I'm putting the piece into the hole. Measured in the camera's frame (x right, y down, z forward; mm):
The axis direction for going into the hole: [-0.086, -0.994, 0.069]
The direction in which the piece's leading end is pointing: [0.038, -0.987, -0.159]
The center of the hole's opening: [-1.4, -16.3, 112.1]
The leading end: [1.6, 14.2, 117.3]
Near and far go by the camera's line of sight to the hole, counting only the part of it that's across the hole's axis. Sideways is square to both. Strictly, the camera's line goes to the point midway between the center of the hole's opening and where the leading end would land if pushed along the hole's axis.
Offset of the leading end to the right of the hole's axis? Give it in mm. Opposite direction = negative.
+0.4
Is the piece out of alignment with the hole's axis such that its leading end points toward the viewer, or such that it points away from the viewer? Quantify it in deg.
Toward, 13.2 degrees
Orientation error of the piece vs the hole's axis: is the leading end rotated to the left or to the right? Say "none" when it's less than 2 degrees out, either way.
Right
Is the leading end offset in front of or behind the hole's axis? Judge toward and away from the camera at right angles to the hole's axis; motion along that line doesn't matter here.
Behind
